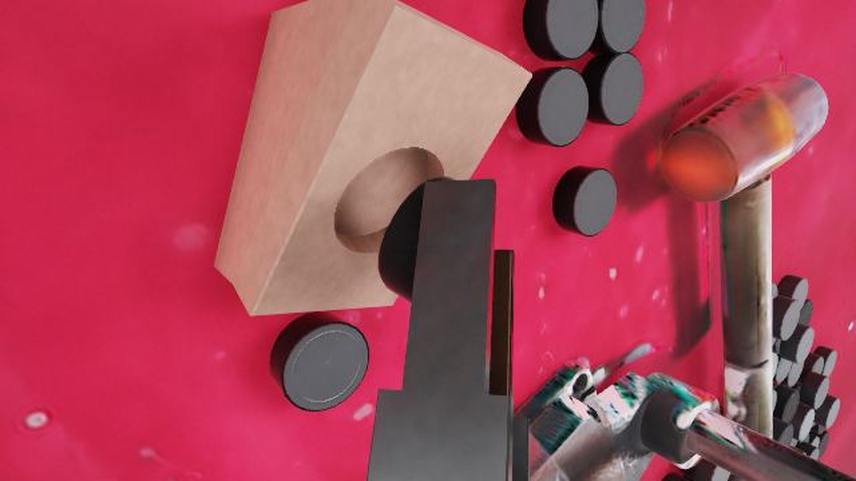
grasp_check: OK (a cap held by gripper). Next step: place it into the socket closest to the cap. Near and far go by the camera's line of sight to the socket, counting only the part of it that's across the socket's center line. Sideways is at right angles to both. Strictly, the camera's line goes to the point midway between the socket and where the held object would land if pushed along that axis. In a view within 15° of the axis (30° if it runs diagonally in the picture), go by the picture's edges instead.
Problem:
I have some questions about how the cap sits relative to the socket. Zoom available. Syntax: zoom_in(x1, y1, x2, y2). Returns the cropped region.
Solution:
zoom_in(280, 70, 490, 280)
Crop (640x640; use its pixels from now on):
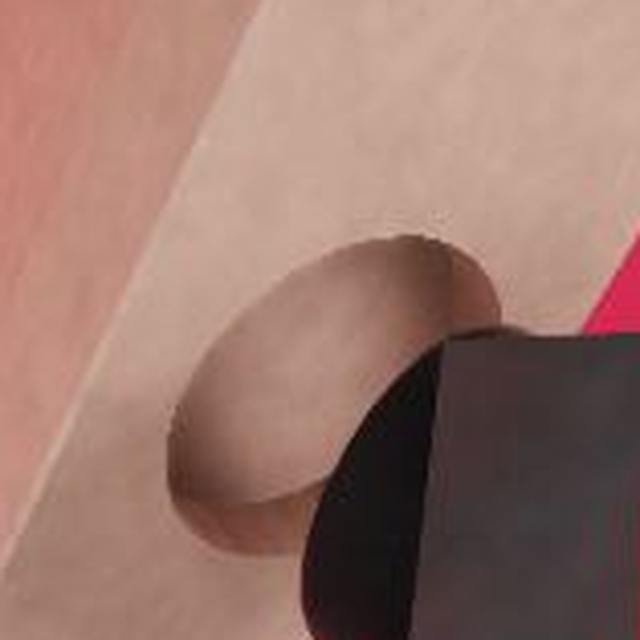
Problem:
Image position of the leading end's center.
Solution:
(422, 493)
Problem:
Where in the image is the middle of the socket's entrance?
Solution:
(342, 405)
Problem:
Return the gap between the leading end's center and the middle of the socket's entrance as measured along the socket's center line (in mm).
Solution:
13.8 mm
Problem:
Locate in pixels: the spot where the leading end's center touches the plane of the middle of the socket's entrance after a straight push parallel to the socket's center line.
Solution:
(341, 404)
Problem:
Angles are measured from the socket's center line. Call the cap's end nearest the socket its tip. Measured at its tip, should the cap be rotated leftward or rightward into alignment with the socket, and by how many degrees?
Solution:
Rightward, 16.2°
